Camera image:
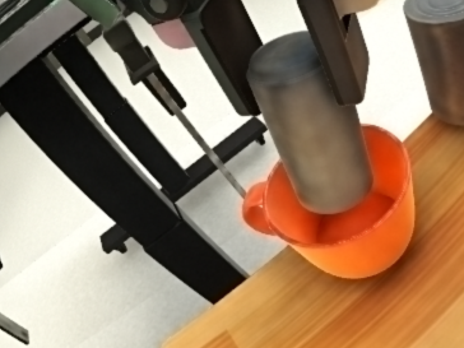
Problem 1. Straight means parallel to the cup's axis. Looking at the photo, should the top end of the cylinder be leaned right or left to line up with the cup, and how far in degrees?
Left, 7°
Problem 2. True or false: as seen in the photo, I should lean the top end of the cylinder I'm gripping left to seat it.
True
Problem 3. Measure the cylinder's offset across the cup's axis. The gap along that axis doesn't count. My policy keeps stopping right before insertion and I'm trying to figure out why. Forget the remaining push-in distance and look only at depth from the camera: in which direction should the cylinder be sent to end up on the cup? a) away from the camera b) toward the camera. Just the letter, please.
a
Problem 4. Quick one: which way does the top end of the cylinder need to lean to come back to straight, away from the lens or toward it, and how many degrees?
Toward the lens, 3°
